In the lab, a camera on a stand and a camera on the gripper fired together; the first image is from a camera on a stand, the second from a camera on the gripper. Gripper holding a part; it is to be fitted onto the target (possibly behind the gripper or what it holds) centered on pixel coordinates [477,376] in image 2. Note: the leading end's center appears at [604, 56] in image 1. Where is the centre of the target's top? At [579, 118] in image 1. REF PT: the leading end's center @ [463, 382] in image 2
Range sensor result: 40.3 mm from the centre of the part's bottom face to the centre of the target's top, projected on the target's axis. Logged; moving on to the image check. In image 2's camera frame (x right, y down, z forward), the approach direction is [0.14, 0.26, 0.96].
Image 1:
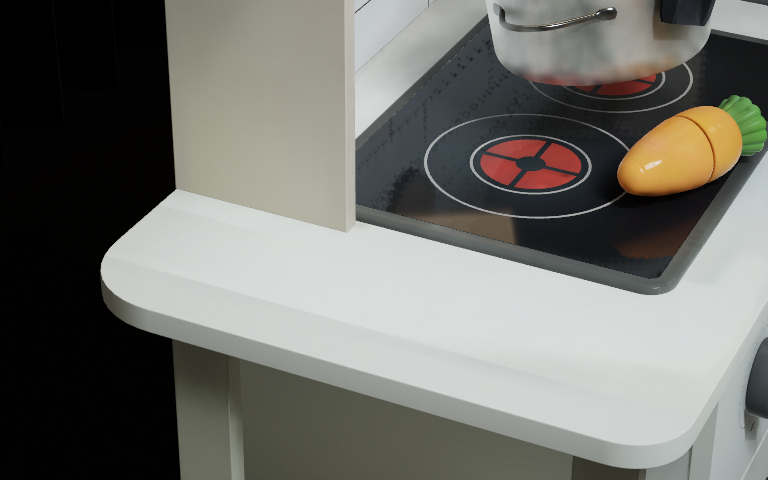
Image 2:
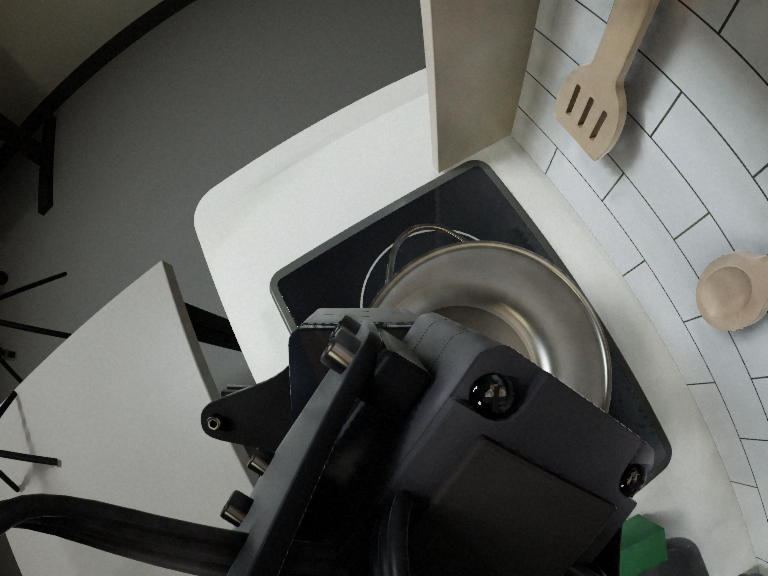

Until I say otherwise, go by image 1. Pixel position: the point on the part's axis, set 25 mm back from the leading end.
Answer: [599, 9]
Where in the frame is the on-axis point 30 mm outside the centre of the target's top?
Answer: [582, 67]
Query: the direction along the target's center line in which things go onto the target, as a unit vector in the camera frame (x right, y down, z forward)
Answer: [-0.01, 0.85, 0.52]
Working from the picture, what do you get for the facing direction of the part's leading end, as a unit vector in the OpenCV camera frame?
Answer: [0.14, 0.92, 0.38]
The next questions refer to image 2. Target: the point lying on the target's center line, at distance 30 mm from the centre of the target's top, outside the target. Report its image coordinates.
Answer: [482, 375]
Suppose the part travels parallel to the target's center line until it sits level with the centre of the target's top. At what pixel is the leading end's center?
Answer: [459, 383]
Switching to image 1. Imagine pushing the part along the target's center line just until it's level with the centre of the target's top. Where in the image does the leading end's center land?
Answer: [599, 125]
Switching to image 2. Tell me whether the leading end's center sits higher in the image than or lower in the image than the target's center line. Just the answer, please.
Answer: lower
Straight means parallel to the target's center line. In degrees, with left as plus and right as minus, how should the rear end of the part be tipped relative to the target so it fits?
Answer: +12°
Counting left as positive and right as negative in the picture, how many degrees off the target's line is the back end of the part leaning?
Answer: -12°
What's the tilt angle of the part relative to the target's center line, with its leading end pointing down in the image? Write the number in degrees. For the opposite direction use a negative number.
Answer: 2
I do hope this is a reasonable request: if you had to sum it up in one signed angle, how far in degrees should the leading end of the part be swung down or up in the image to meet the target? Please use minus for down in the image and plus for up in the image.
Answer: +2°
